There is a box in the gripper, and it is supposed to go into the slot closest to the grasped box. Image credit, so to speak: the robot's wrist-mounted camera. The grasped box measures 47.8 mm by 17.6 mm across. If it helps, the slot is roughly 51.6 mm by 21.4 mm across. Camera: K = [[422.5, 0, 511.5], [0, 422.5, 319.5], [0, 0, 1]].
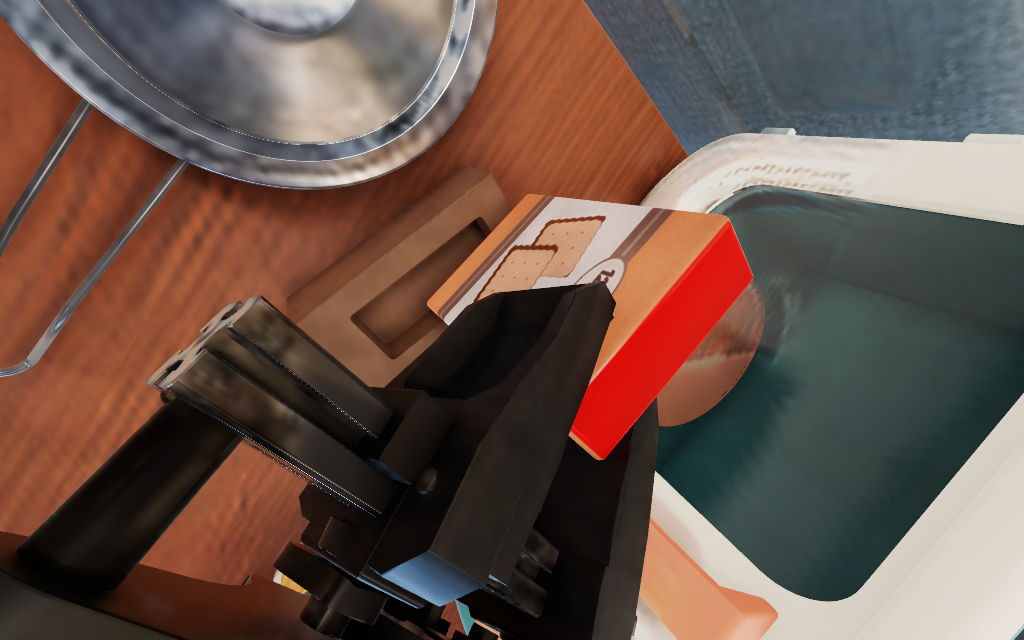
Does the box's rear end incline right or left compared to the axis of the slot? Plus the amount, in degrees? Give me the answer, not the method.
3° right
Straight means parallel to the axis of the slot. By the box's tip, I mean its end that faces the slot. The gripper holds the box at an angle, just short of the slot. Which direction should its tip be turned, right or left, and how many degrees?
Right, 3 degrees
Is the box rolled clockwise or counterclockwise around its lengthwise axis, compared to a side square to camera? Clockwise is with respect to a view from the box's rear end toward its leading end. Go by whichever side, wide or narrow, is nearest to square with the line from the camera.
Clockwise
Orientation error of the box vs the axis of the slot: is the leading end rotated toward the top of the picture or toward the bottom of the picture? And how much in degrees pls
6° down
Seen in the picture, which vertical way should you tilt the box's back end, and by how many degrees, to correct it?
Down, 6°
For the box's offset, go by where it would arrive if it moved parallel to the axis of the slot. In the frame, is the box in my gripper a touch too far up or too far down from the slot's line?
up
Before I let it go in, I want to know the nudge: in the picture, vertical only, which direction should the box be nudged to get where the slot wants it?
Down
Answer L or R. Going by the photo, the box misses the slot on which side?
R
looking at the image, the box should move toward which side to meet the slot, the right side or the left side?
the left side
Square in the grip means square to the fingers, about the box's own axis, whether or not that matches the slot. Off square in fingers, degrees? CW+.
-6°
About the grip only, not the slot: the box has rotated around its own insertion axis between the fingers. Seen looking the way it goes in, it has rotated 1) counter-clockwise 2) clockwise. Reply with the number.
1
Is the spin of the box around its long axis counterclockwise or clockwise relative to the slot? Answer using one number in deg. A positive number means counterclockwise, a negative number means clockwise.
7
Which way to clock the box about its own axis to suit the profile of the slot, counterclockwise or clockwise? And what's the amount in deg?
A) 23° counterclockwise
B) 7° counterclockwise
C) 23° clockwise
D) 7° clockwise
D
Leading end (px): (493, 264)
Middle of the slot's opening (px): (435, 290)
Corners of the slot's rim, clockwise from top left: (347, 318), (480, 214), (512, 265), (392, 361)
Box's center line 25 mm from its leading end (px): (532, 282)
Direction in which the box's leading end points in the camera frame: [-0.46, -0.30, 0.83]
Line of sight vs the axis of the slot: 26°
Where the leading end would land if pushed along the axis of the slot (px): (488, 261)
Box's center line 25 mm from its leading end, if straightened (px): (528, 291)
